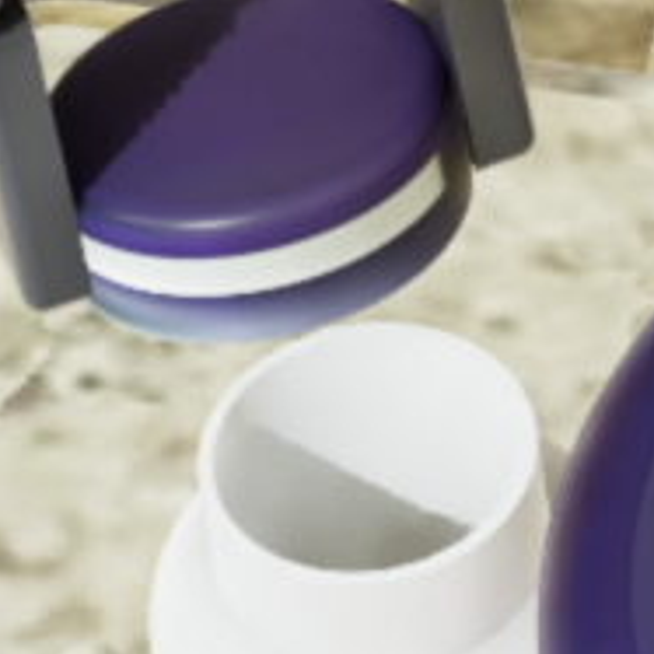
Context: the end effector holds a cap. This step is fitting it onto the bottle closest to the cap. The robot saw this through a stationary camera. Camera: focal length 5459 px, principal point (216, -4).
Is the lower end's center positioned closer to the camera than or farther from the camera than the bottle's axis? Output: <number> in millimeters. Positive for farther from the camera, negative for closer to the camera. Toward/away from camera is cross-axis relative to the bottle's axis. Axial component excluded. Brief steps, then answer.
Lower end at (268, 216), bottle at (366, 450)
Gap along the axis ≈ 32.9 mm
Pushed straight on, it lands at (310, 440)
Its miss has a component of 20.1 px farther from the camera
Scale that way ≈ 7.61 px/mm
Offset = 20.1 / 7.61 = 2.6 mm
Answer: 2.6
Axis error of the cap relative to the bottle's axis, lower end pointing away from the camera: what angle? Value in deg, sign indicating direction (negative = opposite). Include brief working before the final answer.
If it were straight, the cap would be seen about 44° from end-on
It's seen about 55° from end-on
Its tail end leans 55 - 44 = 11° farther from the camera, so its lower end points closer to the camera
Answer: -11
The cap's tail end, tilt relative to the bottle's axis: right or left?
Left
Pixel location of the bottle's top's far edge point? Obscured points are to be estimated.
(343, 324)
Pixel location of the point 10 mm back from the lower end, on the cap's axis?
(247, 132)
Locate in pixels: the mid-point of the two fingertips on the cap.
(256, 179)
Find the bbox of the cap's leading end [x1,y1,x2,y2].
[65, 93, 472, 347]
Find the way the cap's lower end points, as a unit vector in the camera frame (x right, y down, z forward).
[0.20, 0.82, 0.54]
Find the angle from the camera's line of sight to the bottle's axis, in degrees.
41°
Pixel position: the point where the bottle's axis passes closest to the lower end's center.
(327, 226)
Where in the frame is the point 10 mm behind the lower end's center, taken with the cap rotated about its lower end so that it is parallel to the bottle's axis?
(255, 144)
